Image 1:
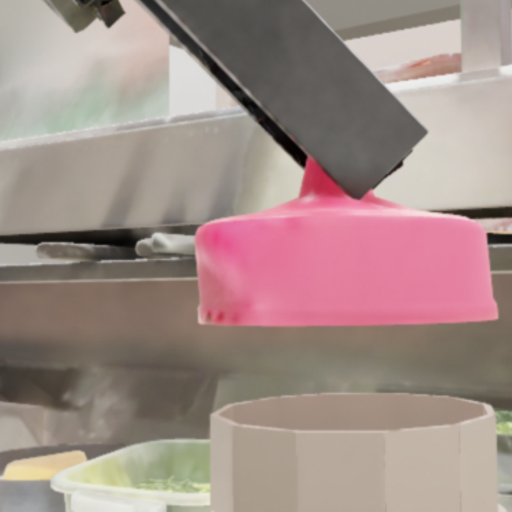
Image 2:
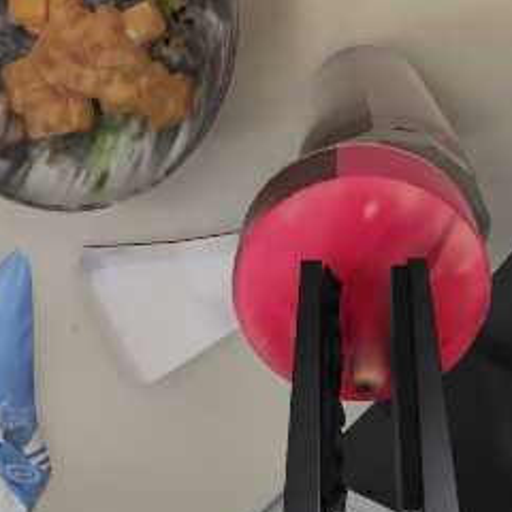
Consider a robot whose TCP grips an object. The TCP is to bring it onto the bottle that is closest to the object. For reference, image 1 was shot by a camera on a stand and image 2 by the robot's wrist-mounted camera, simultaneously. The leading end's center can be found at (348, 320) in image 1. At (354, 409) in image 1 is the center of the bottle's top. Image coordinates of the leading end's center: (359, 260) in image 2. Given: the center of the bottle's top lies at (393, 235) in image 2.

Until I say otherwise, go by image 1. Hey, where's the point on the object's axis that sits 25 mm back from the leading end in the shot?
(346, 199)
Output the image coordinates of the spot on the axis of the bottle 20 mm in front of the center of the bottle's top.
(352, 305)
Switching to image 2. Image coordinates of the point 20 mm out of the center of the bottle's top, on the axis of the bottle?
(400, 263)
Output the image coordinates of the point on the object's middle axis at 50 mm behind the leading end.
(366, 362)
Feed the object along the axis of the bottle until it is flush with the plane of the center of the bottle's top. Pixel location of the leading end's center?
(357, 237)
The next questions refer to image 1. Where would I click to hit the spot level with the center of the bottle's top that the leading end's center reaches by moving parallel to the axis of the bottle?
(349, 402)
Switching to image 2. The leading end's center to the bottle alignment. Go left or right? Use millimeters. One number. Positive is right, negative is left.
9.9
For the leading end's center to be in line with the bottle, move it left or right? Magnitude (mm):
Right, 9.9 mm
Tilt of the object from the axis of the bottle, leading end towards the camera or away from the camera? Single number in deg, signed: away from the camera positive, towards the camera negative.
-0.2
